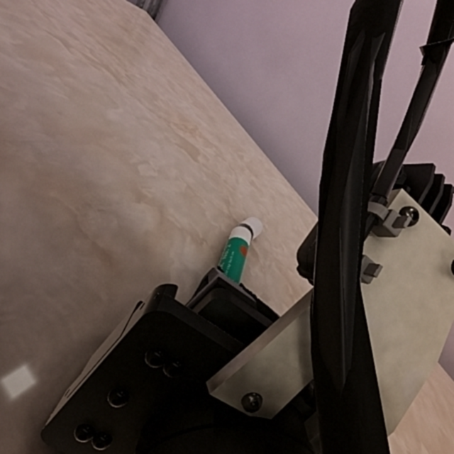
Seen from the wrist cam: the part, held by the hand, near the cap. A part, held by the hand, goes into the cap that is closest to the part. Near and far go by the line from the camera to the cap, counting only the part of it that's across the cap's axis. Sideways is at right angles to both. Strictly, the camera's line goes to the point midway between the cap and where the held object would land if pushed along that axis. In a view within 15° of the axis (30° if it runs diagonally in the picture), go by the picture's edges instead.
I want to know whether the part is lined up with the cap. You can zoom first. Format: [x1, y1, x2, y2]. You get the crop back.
[170, 190, 270, 290]
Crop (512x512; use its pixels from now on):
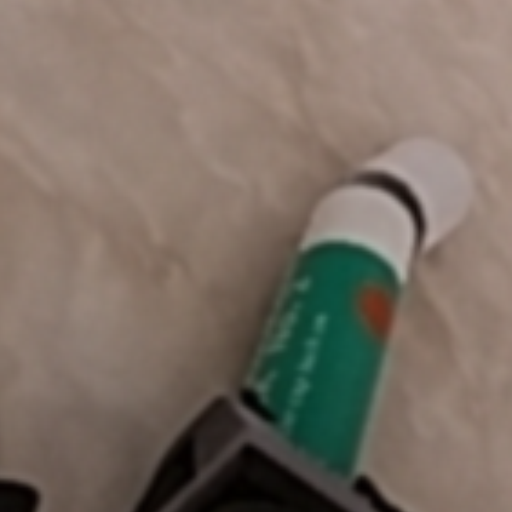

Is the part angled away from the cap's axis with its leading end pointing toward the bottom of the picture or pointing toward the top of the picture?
up
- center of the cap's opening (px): (377, 219)
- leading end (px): (364, 226)
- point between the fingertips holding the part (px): (275, 483)
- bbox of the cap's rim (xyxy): [333, 170, 423, 267]
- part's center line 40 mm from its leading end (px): (312, 389)
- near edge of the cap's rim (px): (413, 194)
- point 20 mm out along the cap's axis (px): (324, 257)
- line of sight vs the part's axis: 40 degrees
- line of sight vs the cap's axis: 33 degrees
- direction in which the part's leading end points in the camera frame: [0.24, -0.59, 0.77]
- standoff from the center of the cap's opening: 7.5 mm
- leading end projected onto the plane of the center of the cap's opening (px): (383, 213)
